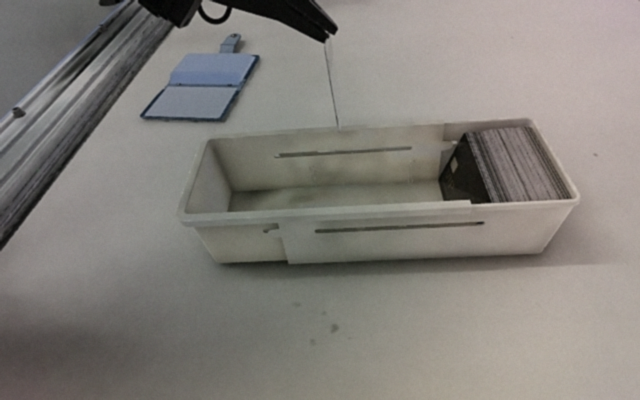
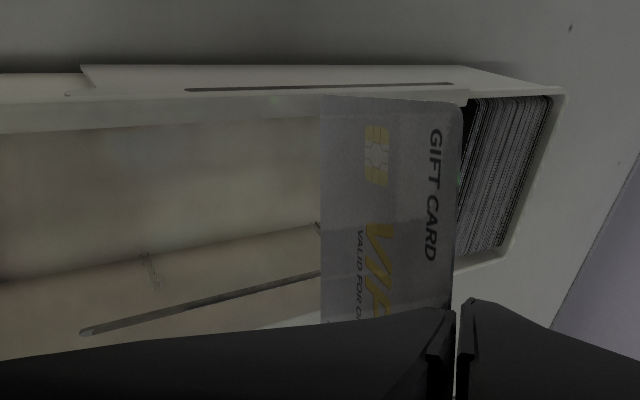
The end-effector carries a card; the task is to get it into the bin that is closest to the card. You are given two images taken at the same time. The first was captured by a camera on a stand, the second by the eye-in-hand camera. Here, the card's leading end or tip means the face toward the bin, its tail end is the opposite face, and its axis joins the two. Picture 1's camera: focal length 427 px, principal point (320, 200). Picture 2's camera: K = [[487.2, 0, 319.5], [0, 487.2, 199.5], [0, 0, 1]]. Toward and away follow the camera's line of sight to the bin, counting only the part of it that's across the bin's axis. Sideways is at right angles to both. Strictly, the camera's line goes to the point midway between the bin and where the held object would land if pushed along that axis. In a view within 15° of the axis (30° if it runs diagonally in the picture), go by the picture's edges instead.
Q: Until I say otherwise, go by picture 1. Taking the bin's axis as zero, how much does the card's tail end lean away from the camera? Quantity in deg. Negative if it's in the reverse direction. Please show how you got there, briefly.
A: If it were straight, the card would be seen about 57° from end-on
It's seen about 73° from end-on
Its tail end leans 73 - 57 = 16° farther from the camera, so its leading end points closer to the camera
Final answer: 16

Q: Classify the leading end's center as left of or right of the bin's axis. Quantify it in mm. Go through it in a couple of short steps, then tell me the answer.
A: Leading end at (340, 113), bin at (370, 164)
Gap along the axis ≈ 35.1 mm
Pushed straight in, it lands at (342, 152)
Its miss has a component of 26.9 px left
Scale that way ≈ 1.32 px/mm
Offset = 26.9 / 1.32 = 20.4 mm
Final answer: Left, 20.4 mm

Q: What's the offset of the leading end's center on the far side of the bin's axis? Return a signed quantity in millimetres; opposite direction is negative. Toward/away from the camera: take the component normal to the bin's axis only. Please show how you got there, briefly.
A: Picture 1: leading end at (340, 113), bin at (370, 164)
Picture 2: leading end at (321, 248), bin at (313, 224)
Let g be the gap along the axis, d the offset away from picture 1's camera, and s the offset to the right in picture 1
s ≈ -20.5 mm
In picture 1 it looks 36.8 mm out along the axis: 0.76 g + 0.64 d + 0.03 s = 36.8
In picture 2 it looks 6.4 mm out along the axis: 0.71 g - 0.5 d + 0.5 s = 6.4
Solving: g = 35.2 mm, d = 16.7 mm
Final answer: 16.7
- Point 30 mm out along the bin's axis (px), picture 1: (370, 131)
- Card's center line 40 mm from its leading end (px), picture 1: (330, 57)
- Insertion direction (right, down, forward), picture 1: [0.09, 0.71, 0.70]
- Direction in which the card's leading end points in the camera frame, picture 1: [0.18, 0.86, 0.47]
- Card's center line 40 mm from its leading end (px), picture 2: (403, 305)
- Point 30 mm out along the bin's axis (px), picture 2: (358, 270)
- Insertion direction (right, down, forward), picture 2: [-0.51, -0.46, 0.73]
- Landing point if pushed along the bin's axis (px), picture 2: (268, 192)

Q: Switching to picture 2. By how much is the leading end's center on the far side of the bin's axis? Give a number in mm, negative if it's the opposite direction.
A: -25.9
